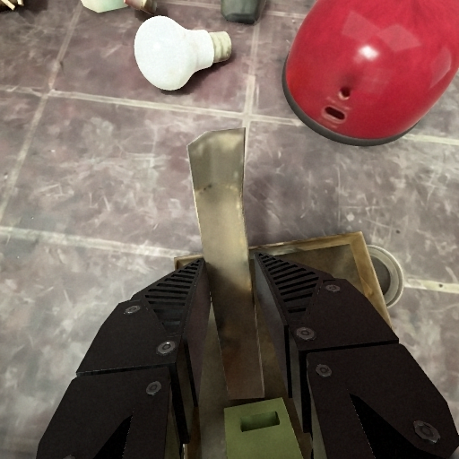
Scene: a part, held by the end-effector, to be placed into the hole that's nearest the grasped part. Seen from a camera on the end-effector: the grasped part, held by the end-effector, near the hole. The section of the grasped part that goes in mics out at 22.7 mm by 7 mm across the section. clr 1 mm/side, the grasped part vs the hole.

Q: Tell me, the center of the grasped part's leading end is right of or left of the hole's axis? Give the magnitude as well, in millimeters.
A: left, 5.5 mm

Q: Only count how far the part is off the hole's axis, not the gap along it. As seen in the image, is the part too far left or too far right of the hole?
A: Too far left

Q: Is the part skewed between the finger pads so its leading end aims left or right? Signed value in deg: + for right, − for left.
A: +1

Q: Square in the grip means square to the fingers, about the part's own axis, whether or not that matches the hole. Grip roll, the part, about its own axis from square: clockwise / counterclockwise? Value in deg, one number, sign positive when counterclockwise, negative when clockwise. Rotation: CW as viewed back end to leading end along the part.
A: -7

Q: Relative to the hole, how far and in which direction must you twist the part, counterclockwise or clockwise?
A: Twist it 11° counterclockwise.

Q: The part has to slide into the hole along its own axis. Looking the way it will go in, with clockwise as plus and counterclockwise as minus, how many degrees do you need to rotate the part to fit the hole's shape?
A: -11°

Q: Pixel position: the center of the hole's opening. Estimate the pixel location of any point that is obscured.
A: (259, 421)

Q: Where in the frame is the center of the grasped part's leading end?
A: (246, 395)

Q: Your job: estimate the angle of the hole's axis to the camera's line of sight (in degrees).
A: 40 deg

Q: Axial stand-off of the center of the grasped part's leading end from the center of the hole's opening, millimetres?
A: 19.6 mm

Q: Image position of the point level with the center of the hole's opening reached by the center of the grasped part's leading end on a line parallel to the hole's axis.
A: (250, 421)

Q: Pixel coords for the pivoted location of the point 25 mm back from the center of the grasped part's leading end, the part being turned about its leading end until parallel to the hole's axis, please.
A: (241, 359)

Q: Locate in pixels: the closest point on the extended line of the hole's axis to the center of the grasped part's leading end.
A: (255, 394)
